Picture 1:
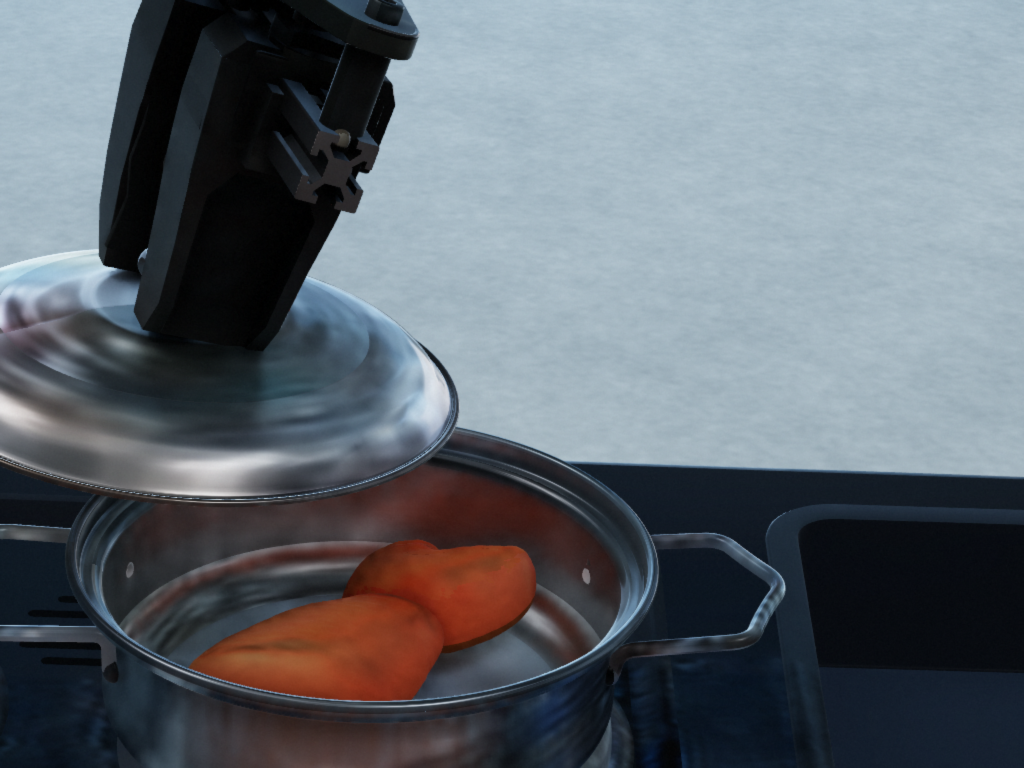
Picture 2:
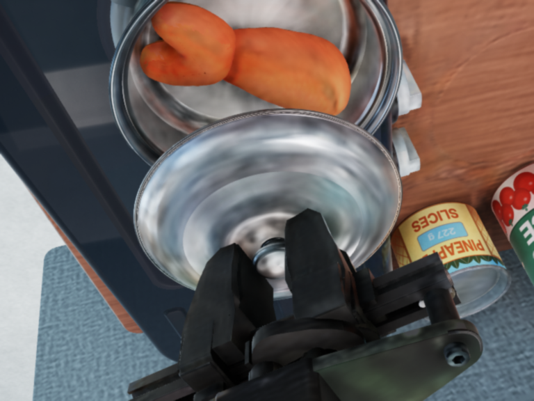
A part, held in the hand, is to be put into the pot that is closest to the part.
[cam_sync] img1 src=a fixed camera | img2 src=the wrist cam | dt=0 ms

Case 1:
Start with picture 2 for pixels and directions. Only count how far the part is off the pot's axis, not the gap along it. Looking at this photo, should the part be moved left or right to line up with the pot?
It should be moved right.
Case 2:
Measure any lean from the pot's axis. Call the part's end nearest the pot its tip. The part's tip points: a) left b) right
b
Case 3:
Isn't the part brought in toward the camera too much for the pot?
No
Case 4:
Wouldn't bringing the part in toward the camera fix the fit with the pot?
Yes
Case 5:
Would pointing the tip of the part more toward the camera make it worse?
No
